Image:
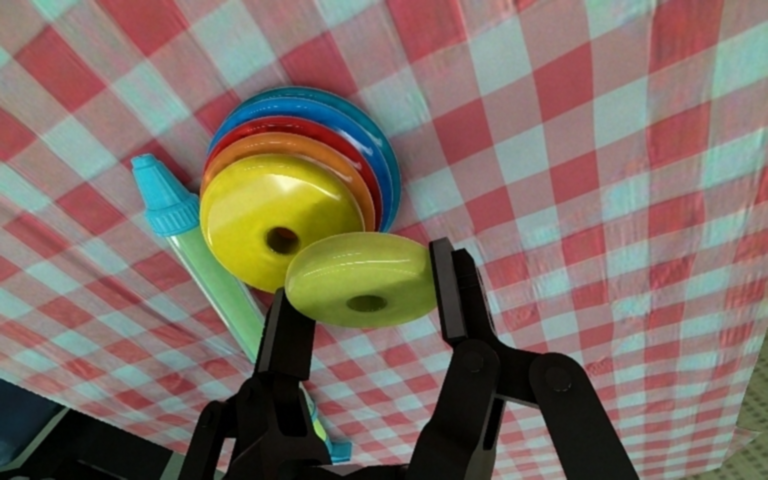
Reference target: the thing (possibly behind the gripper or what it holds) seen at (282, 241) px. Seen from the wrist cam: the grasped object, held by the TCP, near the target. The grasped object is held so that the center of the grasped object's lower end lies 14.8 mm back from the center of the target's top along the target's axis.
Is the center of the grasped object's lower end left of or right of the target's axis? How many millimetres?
40.2 mm right

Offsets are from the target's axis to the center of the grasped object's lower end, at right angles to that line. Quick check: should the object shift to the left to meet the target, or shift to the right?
It should shift to the left.

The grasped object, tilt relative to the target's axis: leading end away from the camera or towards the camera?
towards

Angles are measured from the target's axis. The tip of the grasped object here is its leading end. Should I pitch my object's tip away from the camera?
Yes.

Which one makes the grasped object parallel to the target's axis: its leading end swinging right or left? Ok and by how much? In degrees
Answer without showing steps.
7° right

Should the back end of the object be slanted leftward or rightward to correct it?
It should be slanted leftward.

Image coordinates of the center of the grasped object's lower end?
[367, 273]

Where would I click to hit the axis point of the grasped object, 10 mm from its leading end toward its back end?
[366, 294]

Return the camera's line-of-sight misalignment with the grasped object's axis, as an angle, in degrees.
60

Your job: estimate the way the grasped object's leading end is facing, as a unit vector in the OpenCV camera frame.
[-0.03, -0.80, 0.60]

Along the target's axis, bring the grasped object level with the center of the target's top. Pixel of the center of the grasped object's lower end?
[367, 253]

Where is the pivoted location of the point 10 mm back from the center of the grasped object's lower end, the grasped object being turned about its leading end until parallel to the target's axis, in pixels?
[366, 289]
